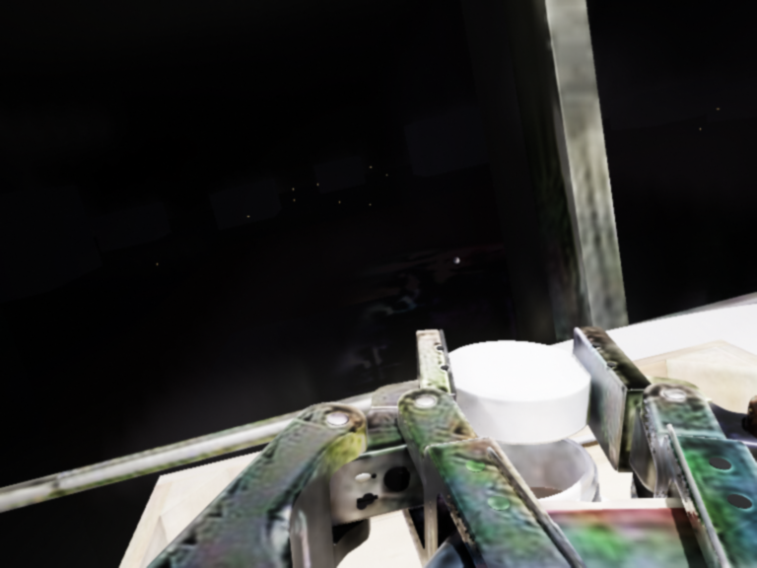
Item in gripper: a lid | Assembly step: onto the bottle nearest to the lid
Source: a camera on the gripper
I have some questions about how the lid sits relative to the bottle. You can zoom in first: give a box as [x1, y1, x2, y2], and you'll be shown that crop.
[380, 268, 680, 568]
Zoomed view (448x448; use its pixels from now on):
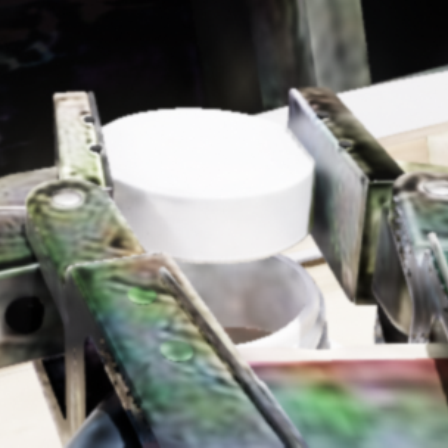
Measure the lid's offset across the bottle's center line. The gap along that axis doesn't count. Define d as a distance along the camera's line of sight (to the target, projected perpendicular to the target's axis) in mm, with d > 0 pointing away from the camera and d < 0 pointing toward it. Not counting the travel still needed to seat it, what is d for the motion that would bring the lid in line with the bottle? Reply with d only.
-3
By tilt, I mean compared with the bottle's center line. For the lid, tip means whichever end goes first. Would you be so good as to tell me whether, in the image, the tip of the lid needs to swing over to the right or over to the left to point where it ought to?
It needs to swing 9° over to the right.
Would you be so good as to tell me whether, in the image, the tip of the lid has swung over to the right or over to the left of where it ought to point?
It has swung 9° over to the left.
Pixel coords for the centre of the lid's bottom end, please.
(197, 207)
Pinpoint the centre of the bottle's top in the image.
(215, 292)
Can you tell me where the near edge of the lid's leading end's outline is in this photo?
(206, 264)
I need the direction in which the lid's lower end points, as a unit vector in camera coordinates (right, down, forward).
[0.04, 0.97, 0.26]
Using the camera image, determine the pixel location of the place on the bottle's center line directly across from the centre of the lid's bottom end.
(203, 215)
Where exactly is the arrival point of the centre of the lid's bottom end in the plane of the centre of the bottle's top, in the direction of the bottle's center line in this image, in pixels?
(209, 282)
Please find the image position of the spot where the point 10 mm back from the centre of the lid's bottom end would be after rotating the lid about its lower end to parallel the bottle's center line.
(189, 156)
